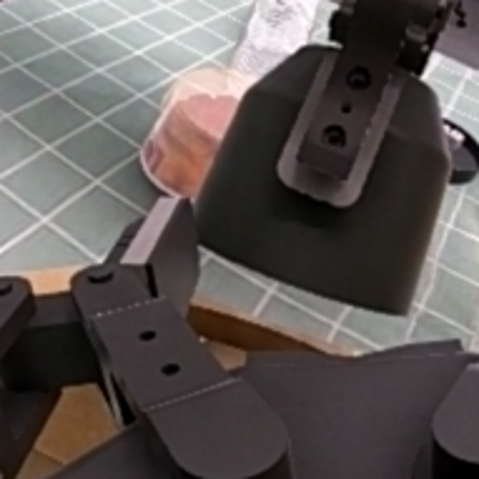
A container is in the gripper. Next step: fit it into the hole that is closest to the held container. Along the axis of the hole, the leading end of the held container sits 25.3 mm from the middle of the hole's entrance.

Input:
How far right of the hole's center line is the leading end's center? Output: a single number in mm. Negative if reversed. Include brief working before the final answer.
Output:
Leading end at x=294, y=273, hole at x=251, y=345
Gap along the axis ≈ 25.3 mm
Pushed straight in, it lands at x=268, y=346
Its miss has a component of 16.6 px right
Scale that way ≈ 3.21 px/mm
Offset = 16.6 / 3.21 = 5.2 mm
=> 5.2
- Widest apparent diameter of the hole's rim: 256 px
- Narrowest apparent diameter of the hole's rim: 54 px
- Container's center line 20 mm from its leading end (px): x=316, y=215
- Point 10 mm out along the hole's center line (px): x=261, y=315
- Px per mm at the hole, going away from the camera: 0.7
